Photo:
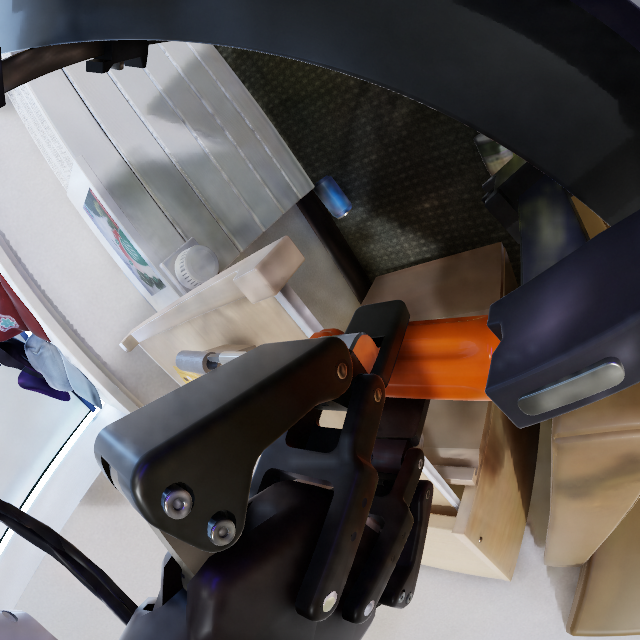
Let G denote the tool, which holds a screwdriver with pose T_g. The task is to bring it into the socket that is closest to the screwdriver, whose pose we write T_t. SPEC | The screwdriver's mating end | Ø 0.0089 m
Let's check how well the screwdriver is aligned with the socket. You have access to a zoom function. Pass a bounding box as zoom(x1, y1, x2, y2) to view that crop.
zoom(170, 300, 270, 400)
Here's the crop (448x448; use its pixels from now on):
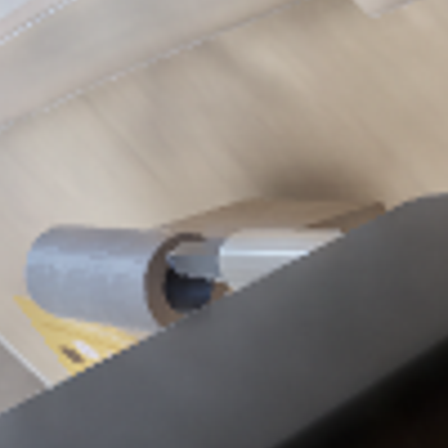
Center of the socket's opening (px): [188, 285]
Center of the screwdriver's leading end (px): [171, 258]
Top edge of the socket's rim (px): [191, 255]
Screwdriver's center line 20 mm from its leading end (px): [238, 260]
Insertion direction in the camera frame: [-0.78, 0.04, 0.62]
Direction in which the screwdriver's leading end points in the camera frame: [-0.76, 0.07, 0.64]
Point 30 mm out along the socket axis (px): [297, 296]
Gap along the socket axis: 1.8 mm
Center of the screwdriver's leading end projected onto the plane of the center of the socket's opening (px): [166, 258]
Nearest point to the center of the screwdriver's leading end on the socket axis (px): [194, 286]
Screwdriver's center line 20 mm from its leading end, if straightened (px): [242, 264]
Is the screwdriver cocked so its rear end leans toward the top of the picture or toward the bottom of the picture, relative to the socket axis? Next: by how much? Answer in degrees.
1 degree up
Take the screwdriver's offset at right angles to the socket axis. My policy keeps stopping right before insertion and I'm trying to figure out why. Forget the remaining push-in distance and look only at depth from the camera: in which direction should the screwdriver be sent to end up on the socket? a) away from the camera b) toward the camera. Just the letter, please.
a
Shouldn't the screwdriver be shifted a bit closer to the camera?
No
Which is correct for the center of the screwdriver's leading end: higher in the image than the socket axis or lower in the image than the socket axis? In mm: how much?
4.1 mm higher
